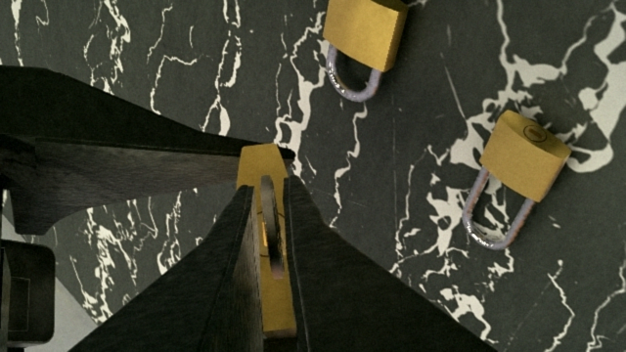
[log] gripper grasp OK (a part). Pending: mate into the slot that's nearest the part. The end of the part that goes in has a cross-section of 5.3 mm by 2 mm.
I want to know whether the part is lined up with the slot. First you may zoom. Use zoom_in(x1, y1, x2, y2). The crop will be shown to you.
zoom_in(200, 170, 350, 320)
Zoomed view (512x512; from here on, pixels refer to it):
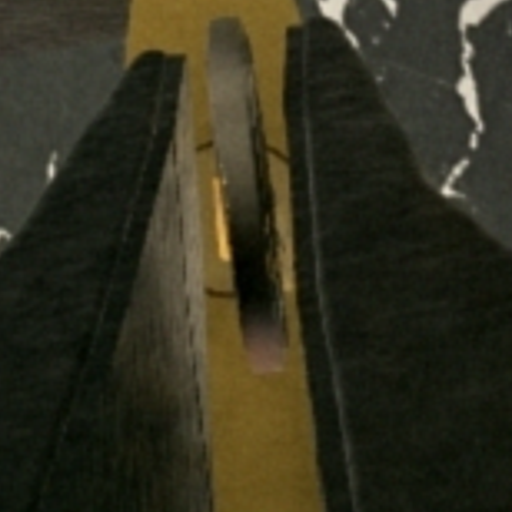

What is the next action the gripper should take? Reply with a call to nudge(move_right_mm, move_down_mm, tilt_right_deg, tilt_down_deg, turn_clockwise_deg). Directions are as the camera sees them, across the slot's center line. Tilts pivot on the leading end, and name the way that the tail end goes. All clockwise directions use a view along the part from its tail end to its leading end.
nudge(-4.1, -5.8, -1, -6, 2)

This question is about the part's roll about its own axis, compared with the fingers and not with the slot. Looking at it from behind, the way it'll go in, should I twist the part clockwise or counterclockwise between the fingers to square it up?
clockwise

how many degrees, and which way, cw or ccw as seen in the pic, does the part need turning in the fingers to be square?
4.8° cw

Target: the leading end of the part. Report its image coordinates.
[278, 264]

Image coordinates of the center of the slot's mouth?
[232, 216]

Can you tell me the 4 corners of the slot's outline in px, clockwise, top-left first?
[211, 177], [244, 173], [253, 257], [221, 261]

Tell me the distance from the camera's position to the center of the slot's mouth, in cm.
18.4 cm

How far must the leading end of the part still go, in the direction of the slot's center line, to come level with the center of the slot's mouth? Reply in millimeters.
Hard to tell when looking along the axis: about 0 to 17 mm. A look from the side would help.

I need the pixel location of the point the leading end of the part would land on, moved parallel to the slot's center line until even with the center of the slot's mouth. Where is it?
[287, 296]

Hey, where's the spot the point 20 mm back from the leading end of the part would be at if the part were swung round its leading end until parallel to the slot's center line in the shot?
[257, 195]

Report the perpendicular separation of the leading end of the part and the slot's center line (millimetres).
7.1
